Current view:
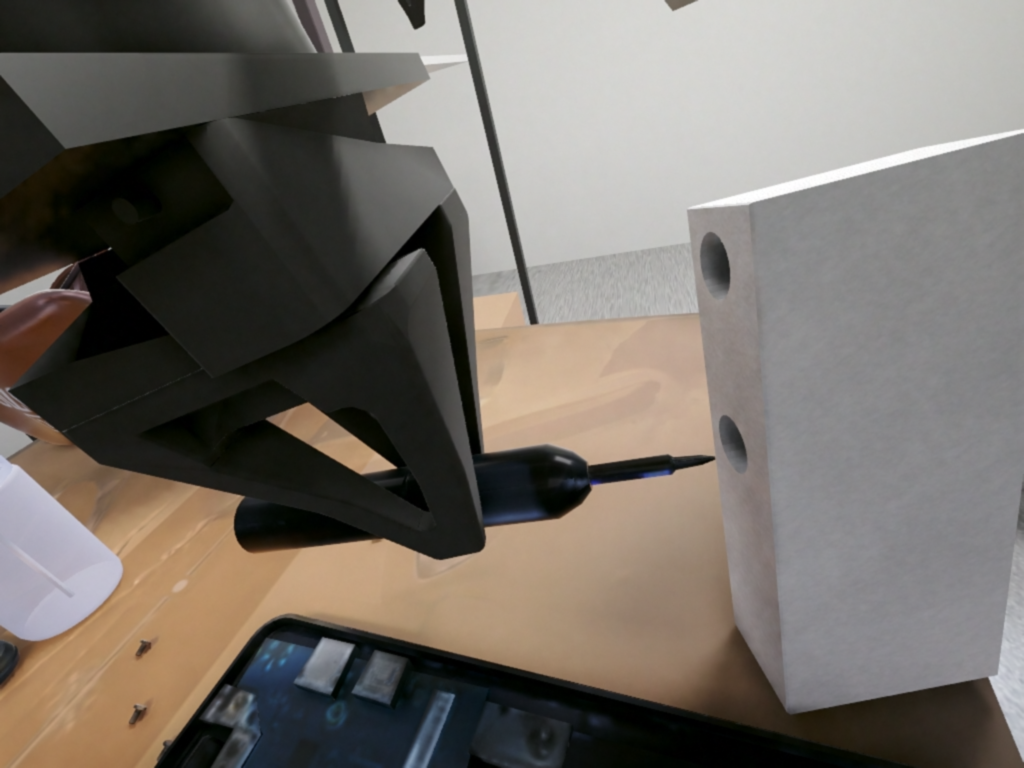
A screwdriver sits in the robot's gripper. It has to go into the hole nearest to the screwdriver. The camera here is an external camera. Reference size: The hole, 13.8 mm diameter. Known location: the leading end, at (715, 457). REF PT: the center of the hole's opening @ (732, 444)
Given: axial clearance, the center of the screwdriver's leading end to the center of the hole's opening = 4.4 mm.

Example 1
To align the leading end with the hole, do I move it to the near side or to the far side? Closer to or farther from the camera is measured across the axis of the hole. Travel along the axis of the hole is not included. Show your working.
Leading end at (715, 457), hole at (732, 444)
Gap along the axis ≈ 4.4 mm
Pushed straight in, it lands at (733, 453)
Its miss has a component of 1.6 px to the far side
Scale that way ≈ 1.56 px/mm
Offset = 1.6 / 1.56 = 1.0 mm
=> near side

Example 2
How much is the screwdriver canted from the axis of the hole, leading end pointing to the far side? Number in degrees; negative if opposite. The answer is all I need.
-10

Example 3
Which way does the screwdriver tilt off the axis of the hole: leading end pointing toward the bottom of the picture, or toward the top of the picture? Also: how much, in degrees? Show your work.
Leading end at (715, 457)
50 mm back along its center line: (509, 486)
If it were straight, that would be at (505, 505)
The difference has a component of 17.5 px toward the top of the picture
At about 4.15 px/mm, that's 17.5 / 4.15 = 4.2 mm
Its tail end leans asin(4.2 / 50) = 5° that way, so its leading end points toward the bottom of the picture
=> down, 5 deg

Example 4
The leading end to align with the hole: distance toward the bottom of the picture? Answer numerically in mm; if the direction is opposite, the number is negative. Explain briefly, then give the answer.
Leading end at (715, 457), hole at (732, 444)
Gap along the axis ≈ 4.4 mm
Pushed straight in, it lands at (733, 453)
Its miss has a component of 9.6 px toward the bottom of the picture
Scale that way ≈ 4.5 px/mm
Offset = 9.6 / 4.5 = 2.1 mm
=> -2.1

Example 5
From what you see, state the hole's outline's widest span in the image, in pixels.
62 px

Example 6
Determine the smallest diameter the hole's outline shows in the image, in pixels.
21 px

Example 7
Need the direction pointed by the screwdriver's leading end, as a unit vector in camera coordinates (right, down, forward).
[0.95, -0.19, -0.25]

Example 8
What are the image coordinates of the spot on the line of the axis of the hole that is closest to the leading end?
(713, 448)

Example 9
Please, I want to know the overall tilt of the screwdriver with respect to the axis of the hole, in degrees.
11 deg

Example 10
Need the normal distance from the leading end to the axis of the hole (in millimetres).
2.4 mm
